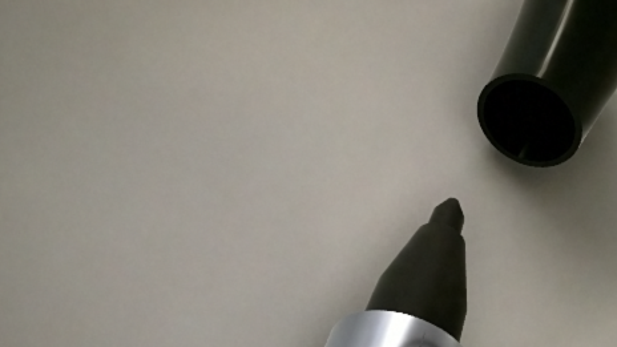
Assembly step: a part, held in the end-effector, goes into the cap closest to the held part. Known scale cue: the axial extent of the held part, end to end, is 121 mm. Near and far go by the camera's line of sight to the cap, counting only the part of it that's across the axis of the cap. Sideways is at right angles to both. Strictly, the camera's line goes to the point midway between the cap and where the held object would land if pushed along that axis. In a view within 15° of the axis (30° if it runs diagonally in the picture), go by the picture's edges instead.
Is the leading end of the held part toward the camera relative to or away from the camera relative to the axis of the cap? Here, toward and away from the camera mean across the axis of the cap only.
Toward
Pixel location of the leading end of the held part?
[453, 200]
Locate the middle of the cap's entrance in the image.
[528, 121]
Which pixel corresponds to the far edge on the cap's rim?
[508, 152]
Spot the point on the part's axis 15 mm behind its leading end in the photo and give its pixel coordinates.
[422, 294]
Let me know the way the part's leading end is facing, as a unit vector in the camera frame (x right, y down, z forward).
[0.25, -0.71, 0.65]
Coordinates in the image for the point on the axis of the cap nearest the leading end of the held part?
[462, 226]
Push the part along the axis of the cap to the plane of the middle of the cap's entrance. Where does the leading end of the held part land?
[521, 96]
